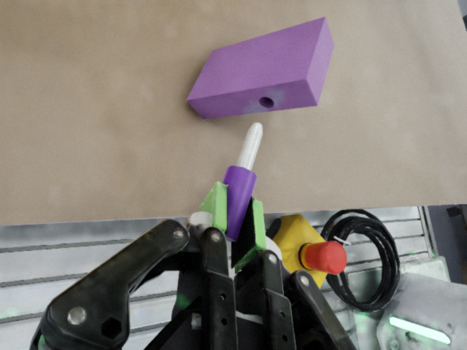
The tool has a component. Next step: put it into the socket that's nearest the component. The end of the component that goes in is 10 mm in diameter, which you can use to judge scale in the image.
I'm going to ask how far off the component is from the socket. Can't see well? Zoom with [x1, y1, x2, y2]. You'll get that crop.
[210, 80, 320, 190]
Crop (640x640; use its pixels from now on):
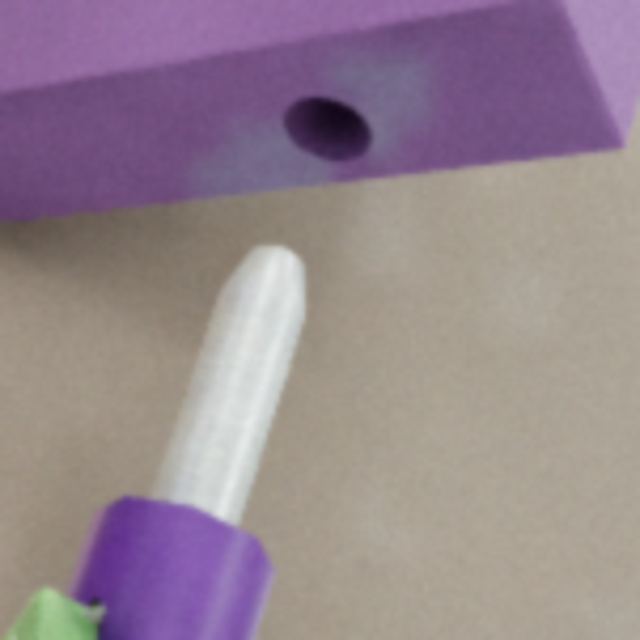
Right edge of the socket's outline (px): (370, 145)

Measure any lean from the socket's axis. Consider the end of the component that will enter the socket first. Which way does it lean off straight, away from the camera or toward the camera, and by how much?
Toward the camera, 3.9°

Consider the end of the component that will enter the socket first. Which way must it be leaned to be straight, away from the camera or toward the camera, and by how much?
Away from the camera, 3.9°
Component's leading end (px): (277, 259)
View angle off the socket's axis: 51.0 degrees
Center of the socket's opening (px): (327, 129)
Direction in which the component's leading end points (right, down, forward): [0.30, -0.89, 0.34]
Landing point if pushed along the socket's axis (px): (329, 118)

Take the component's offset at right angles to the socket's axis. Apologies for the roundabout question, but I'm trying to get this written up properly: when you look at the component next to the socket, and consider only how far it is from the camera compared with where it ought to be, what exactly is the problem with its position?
It's too close to the camera

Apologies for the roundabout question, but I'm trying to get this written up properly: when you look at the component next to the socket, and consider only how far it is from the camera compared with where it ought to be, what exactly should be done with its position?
Move it farther from the camera
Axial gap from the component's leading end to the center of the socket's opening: 21.4 mm

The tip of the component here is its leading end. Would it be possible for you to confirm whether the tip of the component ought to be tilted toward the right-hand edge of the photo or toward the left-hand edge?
It ought to be tilted toward the right-hand edge.

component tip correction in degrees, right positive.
1.9
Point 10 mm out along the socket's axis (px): (303, 193)
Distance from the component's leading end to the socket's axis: 2.1 mm
